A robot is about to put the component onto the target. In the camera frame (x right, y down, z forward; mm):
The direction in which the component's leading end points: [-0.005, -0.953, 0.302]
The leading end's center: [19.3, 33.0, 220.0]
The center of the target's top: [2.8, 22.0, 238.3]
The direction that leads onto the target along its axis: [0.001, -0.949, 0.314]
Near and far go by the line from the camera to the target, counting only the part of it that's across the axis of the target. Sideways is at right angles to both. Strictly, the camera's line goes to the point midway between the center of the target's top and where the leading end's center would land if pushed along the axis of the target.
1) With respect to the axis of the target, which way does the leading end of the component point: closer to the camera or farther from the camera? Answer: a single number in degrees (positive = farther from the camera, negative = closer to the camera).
-1

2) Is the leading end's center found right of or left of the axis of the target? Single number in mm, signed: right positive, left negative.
17.2

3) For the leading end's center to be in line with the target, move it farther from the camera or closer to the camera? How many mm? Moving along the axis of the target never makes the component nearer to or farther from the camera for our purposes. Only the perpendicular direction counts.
farther, 13.0 mm
